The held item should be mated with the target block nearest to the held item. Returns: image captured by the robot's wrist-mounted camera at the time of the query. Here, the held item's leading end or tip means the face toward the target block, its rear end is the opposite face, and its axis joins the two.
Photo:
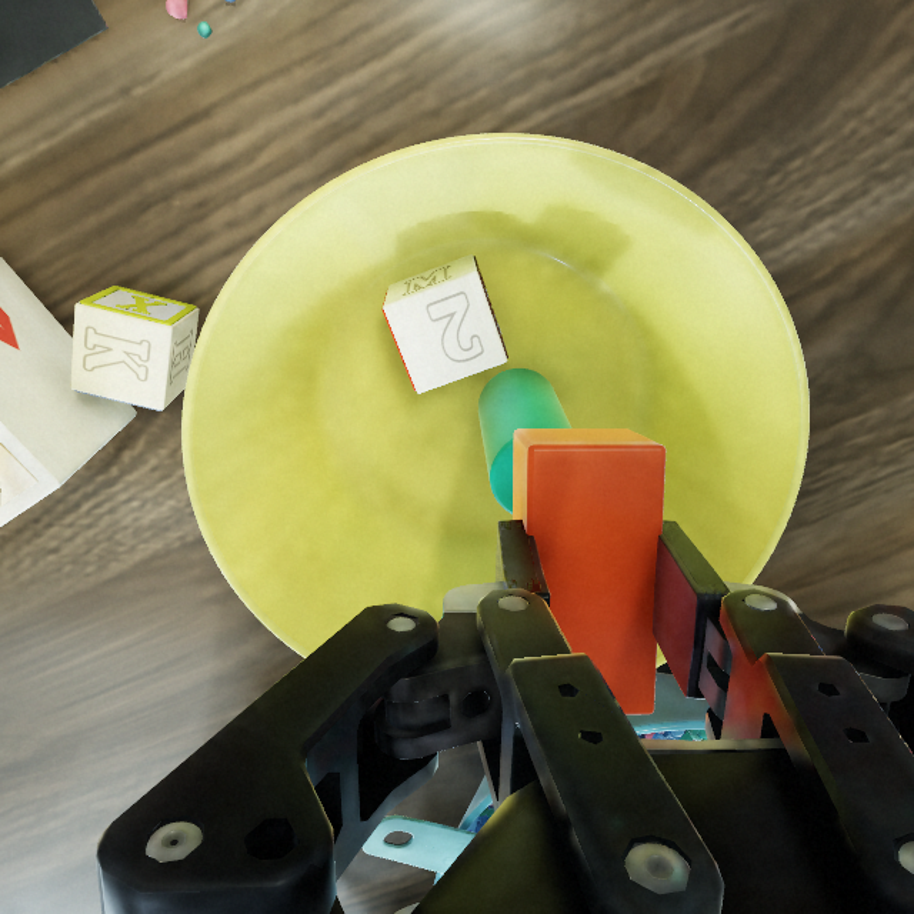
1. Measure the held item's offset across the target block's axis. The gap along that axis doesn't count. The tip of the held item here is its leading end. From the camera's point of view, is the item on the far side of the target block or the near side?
The far side
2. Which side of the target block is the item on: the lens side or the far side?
the far side
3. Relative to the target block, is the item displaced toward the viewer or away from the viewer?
Away from the viewer
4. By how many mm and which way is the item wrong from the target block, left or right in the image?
2 mm right
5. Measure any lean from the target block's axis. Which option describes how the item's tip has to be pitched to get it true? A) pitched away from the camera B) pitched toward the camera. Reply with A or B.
B
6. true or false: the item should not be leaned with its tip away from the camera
true
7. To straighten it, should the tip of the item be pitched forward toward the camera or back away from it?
The tip should be pitched forward toward the camera.
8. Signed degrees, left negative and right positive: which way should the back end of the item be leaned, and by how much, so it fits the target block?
-4.3°
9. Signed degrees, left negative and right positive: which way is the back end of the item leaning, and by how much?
+4.3°
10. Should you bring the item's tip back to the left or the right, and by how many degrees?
The right, 4.3°
